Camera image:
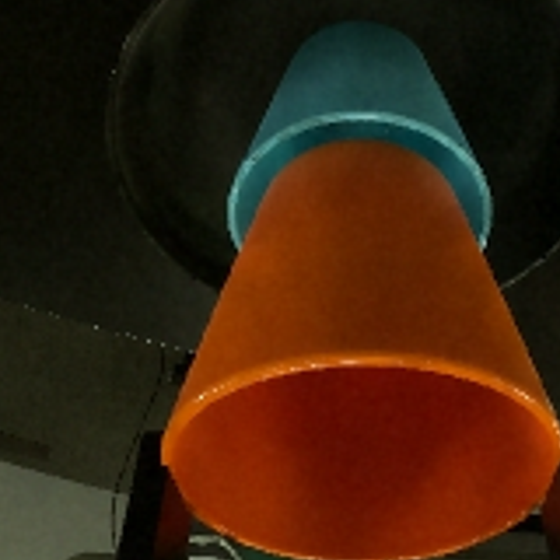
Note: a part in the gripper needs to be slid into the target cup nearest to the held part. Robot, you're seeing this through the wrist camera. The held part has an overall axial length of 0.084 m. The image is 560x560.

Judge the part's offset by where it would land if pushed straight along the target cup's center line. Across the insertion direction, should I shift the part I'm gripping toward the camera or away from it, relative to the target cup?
I should shift it away from the camera.
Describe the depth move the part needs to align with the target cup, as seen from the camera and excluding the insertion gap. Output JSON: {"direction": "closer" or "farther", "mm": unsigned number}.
{"direction": "farther", "mm": 7.6}
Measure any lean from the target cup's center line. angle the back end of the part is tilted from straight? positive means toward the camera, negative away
+4°
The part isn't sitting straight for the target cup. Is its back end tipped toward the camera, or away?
Toward
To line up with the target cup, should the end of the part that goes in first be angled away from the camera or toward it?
toward
